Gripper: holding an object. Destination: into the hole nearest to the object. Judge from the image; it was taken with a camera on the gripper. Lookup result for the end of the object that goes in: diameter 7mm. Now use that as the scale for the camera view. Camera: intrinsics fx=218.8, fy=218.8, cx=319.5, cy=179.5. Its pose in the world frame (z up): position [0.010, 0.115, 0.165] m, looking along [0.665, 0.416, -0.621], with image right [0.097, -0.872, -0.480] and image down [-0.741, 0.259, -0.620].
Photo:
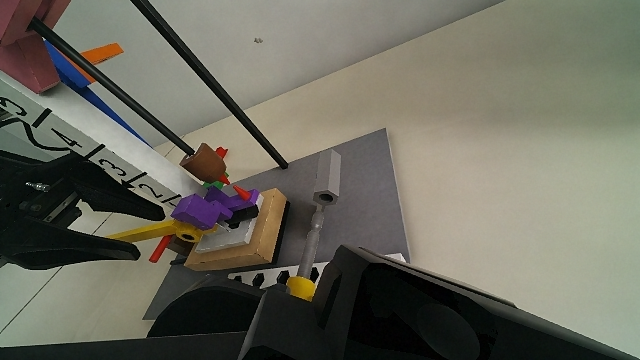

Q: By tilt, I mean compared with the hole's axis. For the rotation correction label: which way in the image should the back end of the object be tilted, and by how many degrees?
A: Right, 6.1°
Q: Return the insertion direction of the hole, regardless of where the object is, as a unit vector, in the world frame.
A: [1.00, 0.00, 0.00]
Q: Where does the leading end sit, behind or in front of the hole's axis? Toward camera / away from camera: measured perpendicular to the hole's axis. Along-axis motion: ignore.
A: Behind
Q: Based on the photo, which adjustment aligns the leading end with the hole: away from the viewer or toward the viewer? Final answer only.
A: Toward
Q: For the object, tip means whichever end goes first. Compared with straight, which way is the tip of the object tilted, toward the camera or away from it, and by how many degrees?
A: Away from the camera, 3.7°
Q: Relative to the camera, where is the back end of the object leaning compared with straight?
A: Toward the camera
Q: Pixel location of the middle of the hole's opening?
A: [325, 198]
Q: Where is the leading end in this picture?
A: [319, 212]
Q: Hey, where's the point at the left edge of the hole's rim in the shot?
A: [317, 197]
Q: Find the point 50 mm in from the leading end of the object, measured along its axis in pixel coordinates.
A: [298, 292]
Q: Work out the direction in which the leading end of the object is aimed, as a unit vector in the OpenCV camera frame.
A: [0.20, -0.68, 0.70]
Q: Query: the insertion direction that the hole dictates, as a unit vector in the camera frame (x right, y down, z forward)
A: [0.10, -0.74, 0.66]
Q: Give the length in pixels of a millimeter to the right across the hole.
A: 1.5
